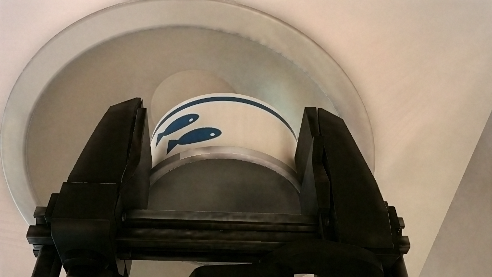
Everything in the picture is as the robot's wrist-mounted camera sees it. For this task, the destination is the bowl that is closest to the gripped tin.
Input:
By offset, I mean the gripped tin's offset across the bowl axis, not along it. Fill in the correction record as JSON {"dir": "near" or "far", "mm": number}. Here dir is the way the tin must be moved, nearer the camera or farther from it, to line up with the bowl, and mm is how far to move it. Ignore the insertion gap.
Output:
{"dir": "far", "mm": 22.4}

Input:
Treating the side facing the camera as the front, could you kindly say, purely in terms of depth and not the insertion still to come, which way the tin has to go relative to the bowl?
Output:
Toward the back

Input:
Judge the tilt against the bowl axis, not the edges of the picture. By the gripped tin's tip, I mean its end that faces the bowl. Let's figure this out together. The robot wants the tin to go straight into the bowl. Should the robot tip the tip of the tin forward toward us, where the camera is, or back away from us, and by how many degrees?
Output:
Back away from us, 12 degrees.

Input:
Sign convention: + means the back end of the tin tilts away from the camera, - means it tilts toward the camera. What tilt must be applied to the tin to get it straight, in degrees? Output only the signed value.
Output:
-12
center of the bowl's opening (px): (190,182)
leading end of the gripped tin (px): (224,153)
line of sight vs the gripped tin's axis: 46°
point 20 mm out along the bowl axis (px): (186,212)
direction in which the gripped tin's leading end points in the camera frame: [-0.01, -0.69, 0.72]
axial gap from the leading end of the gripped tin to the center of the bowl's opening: 8.6 mm
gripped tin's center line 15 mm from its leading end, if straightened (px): (224,175)
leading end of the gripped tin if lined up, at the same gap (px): (189,194)
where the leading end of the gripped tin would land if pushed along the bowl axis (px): (225,142)
